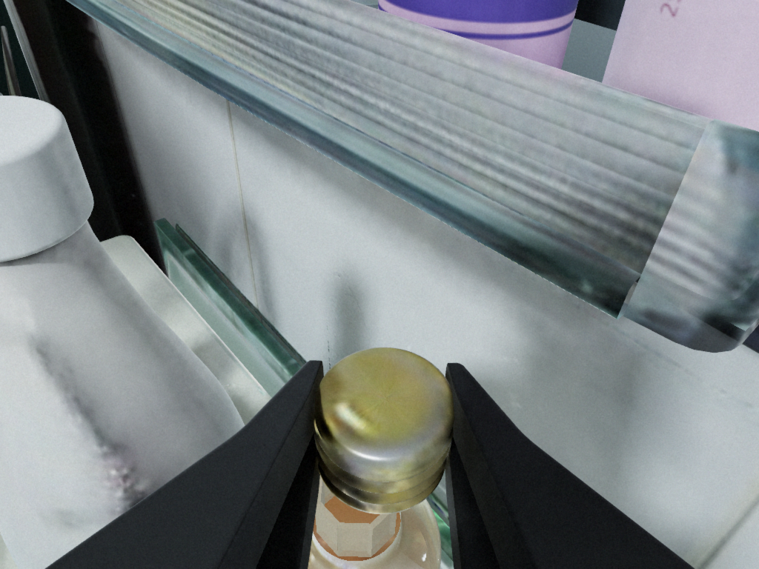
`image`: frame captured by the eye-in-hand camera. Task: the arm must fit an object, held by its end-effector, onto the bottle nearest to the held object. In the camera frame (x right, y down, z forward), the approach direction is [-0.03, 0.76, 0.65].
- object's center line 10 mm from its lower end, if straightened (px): (383,419)

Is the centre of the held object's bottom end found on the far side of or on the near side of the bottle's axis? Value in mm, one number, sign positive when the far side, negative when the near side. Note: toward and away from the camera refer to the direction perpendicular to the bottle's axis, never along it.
-6.3

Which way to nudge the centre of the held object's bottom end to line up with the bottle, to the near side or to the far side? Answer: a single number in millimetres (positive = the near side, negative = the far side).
-6.3
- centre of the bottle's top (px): (356,488)

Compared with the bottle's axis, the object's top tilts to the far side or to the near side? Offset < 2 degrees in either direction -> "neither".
near side

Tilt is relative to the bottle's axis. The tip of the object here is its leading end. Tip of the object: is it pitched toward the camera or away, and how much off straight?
Away, 4°
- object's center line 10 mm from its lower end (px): (382,422)
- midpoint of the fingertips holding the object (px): (384,384)
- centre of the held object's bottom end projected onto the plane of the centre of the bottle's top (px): (377,515)
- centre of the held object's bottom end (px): (381,449)
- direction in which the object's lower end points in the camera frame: [-0.02, 0.71, 0.70]
